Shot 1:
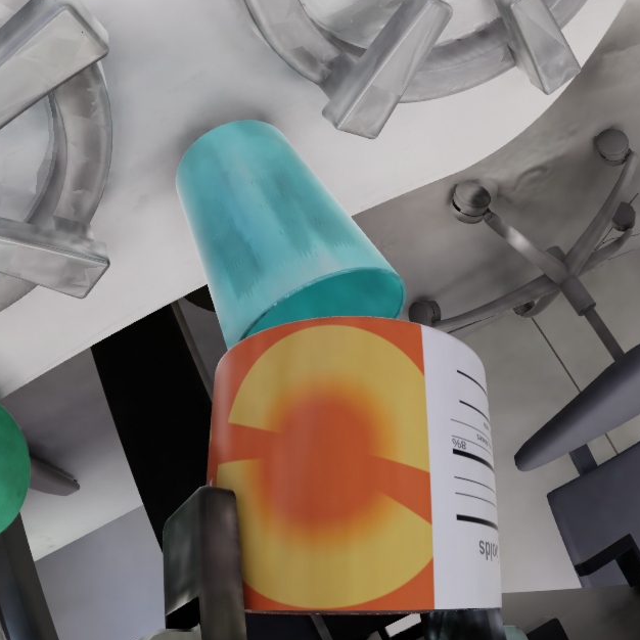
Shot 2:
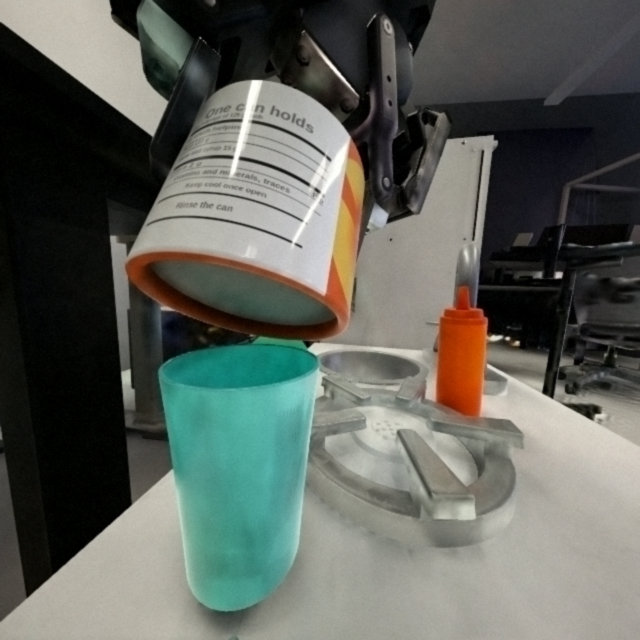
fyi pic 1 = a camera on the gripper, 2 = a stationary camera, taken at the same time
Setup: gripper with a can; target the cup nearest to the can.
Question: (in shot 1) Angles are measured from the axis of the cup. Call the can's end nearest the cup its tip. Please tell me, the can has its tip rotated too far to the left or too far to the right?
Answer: Too far to the right.
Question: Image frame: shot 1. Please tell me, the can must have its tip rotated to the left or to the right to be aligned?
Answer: To the left.
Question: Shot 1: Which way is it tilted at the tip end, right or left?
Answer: right
